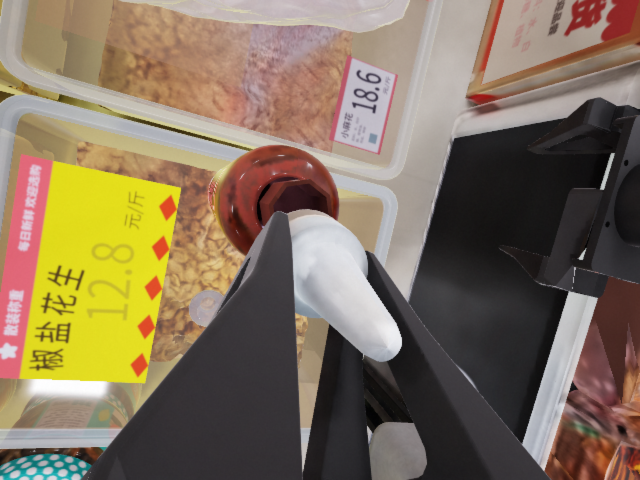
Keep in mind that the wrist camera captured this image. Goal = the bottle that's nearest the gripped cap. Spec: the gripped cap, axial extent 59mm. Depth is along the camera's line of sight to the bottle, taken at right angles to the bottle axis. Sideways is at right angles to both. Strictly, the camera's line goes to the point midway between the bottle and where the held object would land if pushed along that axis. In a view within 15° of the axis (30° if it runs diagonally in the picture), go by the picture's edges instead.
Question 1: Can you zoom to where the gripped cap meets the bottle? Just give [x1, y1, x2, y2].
[170, 80, 450, 360]
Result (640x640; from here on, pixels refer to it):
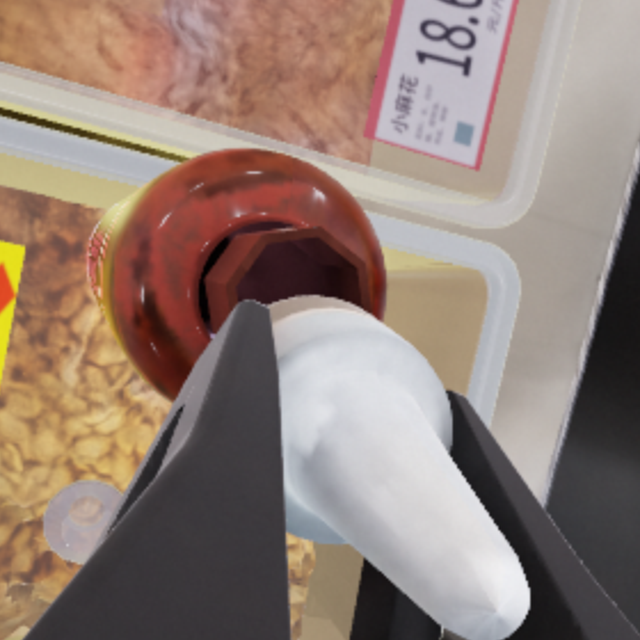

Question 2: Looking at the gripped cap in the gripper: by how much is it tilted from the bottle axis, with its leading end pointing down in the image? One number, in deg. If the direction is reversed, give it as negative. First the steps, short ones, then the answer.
Leading end at [307, 392]
50 mm back along its center line: [450, 559]
If it were straight, that would be at [472, 496]
The difference has a component of 67.0 px down in the image
At about 11.91 px/mm, that's 67.0 / 11.91 = 5.6 mm
Its tail end leans asin(5.6 / 50) = 6° that way, so its leading end points up in the image
Answer: -6

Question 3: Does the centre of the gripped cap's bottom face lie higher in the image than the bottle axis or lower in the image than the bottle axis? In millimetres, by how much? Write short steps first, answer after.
Leading end at [307, 392], bottle at [301, 303]
Gap along the axis ≈ 4.9 mm
Pushed straight on, it lands at [297, 386]
Its miss has a component of 77.3 px down in the image
Scale that way ≈ 6.91 px/mm
Offset = 77.3 / 6.91 = 11.2 mm
Answer: Lower, 11.2 mm

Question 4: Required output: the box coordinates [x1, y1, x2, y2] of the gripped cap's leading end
[207, 294, 400, 484]

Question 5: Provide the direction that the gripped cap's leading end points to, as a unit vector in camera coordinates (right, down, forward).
[-0.28, -0.25, 0.93]

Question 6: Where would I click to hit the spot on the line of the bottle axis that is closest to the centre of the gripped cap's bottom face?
[311, 306]
